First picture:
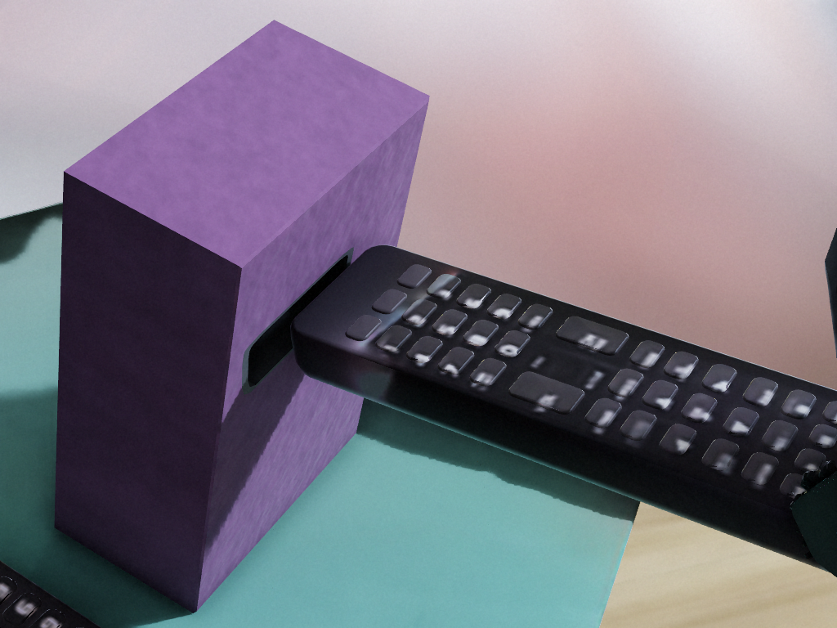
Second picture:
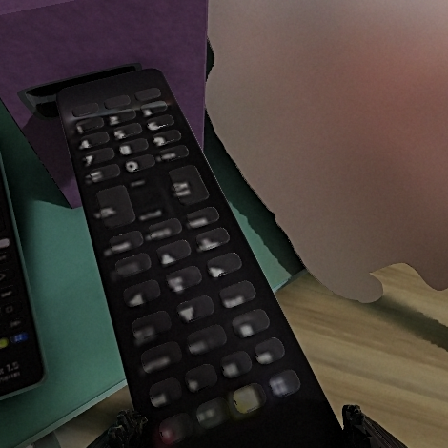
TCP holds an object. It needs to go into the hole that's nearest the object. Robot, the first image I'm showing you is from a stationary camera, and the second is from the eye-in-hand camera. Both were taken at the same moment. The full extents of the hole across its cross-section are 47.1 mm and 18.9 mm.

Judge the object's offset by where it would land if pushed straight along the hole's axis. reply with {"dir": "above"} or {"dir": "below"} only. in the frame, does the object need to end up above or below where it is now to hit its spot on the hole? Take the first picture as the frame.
{"dir": "below"}

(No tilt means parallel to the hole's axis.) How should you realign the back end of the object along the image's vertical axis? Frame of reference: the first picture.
Tilt it down

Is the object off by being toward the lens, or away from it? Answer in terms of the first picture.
Away from the lens, 6.8 mm.

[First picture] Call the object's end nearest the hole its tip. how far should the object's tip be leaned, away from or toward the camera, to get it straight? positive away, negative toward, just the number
-10°

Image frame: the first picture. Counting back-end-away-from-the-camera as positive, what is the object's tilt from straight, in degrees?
-10 degrees
